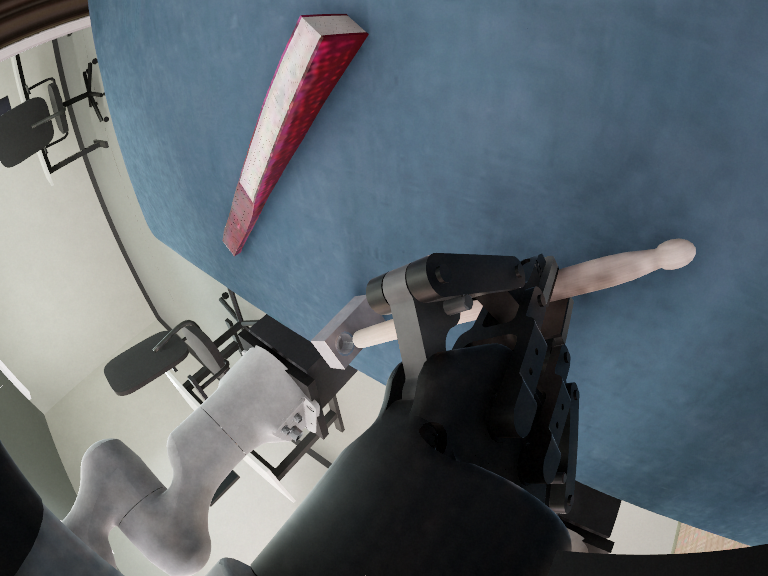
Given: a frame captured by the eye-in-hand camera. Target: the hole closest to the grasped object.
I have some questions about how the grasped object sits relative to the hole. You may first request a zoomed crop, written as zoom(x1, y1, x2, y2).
zoom(320, 280, 420, 380)
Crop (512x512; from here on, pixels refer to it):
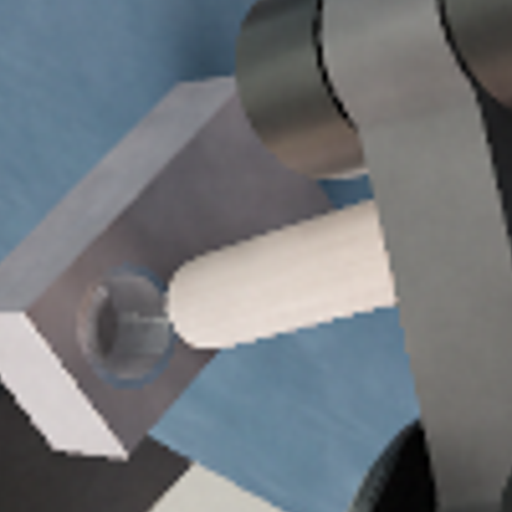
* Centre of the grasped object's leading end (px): [198, 305]
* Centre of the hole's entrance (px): [129, 326]
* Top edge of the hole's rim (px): [130, 273]
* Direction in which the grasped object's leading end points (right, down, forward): [-0.64, 0.25, 0.73]
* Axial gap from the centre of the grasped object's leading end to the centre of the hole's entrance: 11.3 mm
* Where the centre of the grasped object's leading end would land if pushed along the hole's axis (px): [155, 305]
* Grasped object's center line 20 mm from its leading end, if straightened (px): [282, 306]
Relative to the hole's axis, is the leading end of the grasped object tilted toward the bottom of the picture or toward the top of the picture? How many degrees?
Down, 8°
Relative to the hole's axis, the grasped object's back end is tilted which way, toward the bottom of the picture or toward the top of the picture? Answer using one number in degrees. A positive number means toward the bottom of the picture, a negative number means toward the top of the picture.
-8
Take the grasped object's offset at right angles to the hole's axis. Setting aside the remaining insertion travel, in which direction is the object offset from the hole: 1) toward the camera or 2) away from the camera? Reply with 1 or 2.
2
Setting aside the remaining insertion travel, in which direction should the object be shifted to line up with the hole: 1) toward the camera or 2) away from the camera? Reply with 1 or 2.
1
